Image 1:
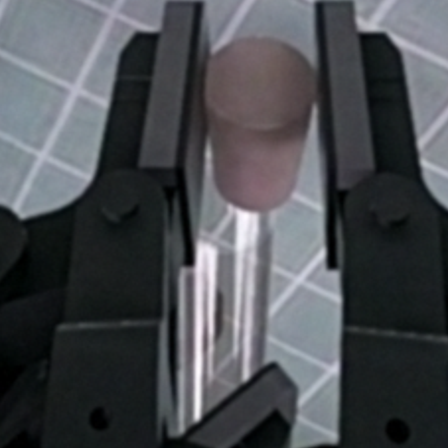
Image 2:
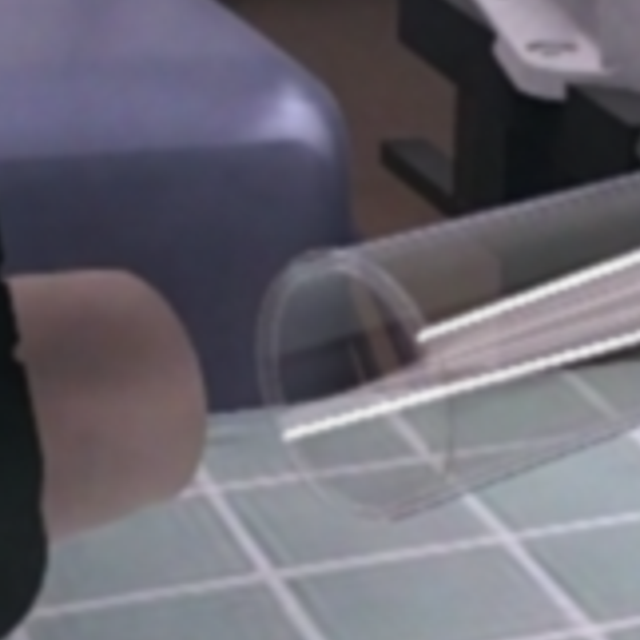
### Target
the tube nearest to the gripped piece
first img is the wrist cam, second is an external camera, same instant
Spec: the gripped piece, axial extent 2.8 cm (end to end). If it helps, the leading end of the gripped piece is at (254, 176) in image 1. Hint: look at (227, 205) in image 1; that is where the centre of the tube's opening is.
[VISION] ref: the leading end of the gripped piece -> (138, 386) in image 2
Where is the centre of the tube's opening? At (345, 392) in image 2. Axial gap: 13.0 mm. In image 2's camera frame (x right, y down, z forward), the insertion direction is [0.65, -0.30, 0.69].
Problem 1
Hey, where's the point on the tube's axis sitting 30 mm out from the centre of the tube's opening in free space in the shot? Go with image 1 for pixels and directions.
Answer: (230, 99)

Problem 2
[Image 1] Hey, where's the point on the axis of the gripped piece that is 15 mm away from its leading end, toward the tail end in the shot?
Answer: (257, 125)

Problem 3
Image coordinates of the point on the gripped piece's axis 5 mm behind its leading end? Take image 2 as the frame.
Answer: (72, 401)

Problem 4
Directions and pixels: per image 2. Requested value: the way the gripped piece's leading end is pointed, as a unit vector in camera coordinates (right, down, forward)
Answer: [0.66, -0.25, 0.71]

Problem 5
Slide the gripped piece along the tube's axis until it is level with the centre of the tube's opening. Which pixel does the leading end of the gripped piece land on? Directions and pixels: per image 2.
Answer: (294, 341)

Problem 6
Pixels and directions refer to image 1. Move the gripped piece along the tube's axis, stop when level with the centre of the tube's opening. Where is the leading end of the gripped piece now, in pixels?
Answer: (252, 220)

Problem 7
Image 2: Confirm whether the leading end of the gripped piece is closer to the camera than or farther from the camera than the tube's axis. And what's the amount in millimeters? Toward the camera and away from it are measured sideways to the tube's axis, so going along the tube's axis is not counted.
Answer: 3.7 mm farther

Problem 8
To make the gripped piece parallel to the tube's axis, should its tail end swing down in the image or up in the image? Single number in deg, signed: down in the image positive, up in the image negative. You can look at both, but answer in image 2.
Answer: +2.9

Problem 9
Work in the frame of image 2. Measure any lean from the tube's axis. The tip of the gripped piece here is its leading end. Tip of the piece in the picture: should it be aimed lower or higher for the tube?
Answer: higher

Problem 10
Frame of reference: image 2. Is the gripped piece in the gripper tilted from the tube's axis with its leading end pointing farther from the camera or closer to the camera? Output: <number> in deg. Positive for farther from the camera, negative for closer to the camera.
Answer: +1.1

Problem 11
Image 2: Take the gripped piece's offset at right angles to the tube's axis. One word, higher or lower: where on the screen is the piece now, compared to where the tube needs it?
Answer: higher

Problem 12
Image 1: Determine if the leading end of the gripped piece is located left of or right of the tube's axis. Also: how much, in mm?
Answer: 4.9 mm right

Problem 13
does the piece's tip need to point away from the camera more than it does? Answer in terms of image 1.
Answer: no
